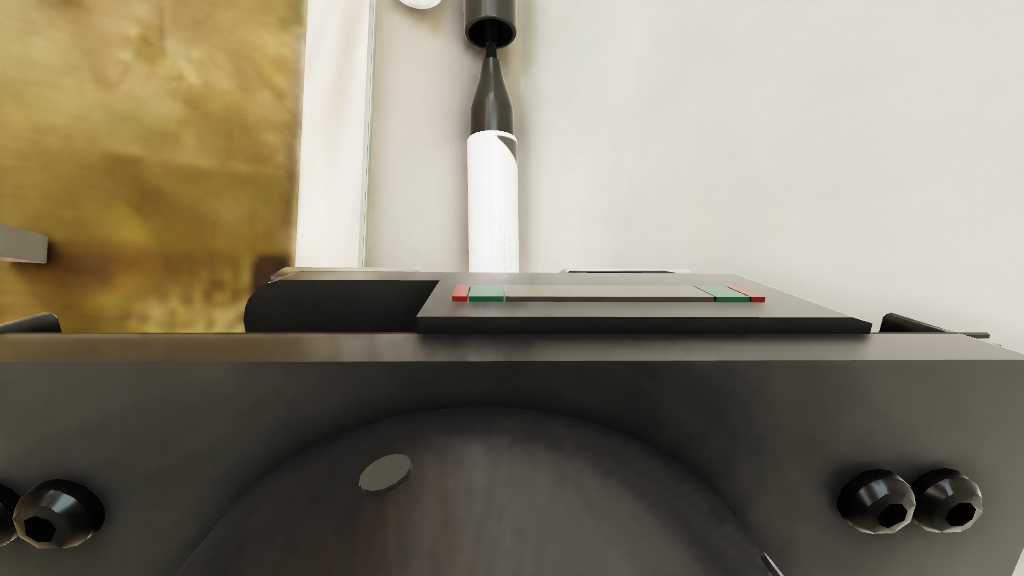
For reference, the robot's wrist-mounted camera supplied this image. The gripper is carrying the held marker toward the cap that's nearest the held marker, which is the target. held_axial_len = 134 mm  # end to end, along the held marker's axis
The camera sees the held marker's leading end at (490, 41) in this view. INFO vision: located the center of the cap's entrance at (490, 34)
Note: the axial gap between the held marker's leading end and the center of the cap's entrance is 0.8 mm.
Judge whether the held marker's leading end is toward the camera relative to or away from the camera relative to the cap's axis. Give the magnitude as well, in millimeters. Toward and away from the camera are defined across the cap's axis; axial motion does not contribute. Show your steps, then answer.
Leading end at (490, 41), cap at (490, 34)
Gap along the axis ≈ 0.8 mm
Pushed straight in, it lands at (490, 39)
Its miss has a component of 5.2 px away from the camera
Scale that way ≈ 1.84 px/mm
Offset = 5.2 / 1.84 = 2.8 mm
=> away, 2.8 mm
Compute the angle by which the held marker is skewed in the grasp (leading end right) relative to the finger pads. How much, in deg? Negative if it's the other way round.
-1
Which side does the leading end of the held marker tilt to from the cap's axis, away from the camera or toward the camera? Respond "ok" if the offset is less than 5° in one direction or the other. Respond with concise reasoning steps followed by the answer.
If it were straight, the held marker would be seen about 58° from end-on
It's seen about 57° from end-on
Its back end leans 58 - 57 = 1° toward the camera, so its leading end points away from the camera
=> ok
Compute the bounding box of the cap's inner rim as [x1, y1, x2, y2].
[468, 19, 512, 47]
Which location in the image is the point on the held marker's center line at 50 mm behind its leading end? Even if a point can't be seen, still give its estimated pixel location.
(492, 184)
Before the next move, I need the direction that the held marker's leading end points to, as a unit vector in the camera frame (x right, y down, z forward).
[-0.01, -1.00, 0.01]
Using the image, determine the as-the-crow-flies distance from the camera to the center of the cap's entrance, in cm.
15.9 cm
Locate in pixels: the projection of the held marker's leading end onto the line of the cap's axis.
(490, 36)
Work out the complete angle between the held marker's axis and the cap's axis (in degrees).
1°
